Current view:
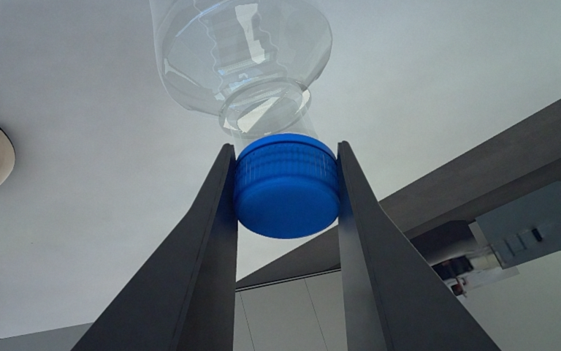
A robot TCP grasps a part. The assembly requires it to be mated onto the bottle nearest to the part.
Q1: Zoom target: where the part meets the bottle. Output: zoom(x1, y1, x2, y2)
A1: zoom(210, 90, 390, 270)
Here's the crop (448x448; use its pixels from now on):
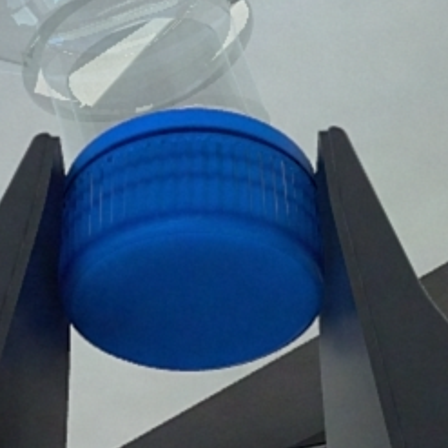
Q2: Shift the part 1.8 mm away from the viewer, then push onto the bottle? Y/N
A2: No. Tilt the part's rear end 12.8 degrees to the right and 17.9 degrees away from the viewer, pivoting on its leading end. Then make that move, and slide it straight on.
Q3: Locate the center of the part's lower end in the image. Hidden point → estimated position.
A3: [190, 198]
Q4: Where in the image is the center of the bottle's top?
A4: [174, 155]
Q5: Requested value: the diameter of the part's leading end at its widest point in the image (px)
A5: 255
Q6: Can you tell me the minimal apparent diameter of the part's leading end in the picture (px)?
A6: 166
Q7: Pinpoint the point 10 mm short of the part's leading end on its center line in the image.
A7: [192, 262]
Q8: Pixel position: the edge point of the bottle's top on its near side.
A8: [157, 107]
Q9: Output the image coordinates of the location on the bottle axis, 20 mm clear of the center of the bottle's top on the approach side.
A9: [222, 294]
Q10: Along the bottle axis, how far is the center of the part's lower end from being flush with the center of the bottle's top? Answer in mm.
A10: 7.3 mm
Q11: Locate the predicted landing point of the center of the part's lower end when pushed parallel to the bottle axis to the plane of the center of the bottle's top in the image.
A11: [173, 149]
